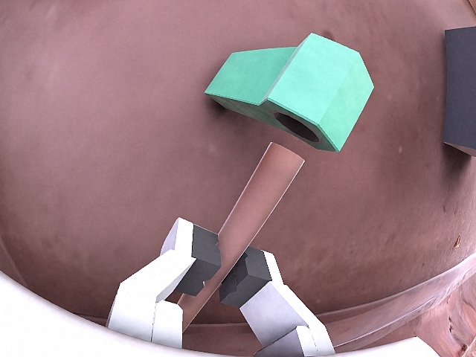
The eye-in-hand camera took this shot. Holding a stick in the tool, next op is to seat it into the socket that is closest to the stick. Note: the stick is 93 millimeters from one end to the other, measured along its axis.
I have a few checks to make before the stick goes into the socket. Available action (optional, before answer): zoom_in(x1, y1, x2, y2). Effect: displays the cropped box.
zoom_in(190, 90, 400, 300)
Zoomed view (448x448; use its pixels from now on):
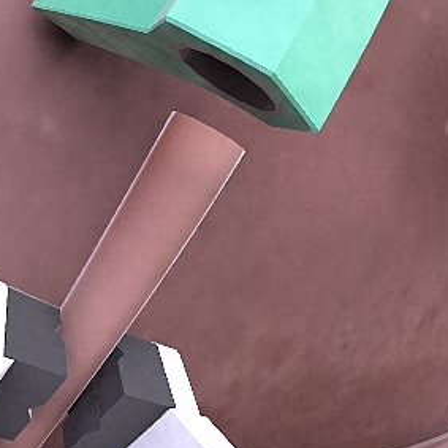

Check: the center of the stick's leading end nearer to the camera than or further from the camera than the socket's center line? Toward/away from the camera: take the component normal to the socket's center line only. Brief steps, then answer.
Leading end at (208, 131), socket at (226, 80)
Gap along the axis ≈ 8.5 mm
Pushed straight in, it lands at (239, 82)
Its miss has a component of 4.6 px nearer to the camera
Scale that way ≈ 1.51 px/mm
Offset = 4.6 / 1.51 = 3.0 mm
So: nearer

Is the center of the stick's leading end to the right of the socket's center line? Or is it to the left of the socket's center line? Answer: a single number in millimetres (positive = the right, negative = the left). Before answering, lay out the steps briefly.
Leading end at (208, 131), socket at (226, 80)
Gap along the axis ≈ 8.5 mm
Pushed straight in, it lands at (239, 82)
Its miss has a component of 12.1 px to the right
Scale that way ≈ 6.72 px/mm
Offset = 12.1 / 6.72 = 1.8 mm
So: 1.8

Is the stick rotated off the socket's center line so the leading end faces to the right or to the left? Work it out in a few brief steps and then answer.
Leading end at (208, 131)
50 mm back along its center line: (49, 404)
If it were straight, that would be at (31, 395)
The difference has a component of 19.2 px to the right
At about 6.1 px/mm, that's 19.2 / 6.1 = 3.1 mm
Its rear end leans asin(3.1 / 50) = 4° that way, so its leading end points to the left
So: left

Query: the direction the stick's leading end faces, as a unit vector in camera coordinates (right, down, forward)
[0.48, -0.87, -0.11]

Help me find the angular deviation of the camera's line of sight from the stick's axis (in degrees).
84

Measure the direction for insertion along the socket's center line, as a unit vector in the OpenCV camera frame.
[0.54, -0.84, -0.10]
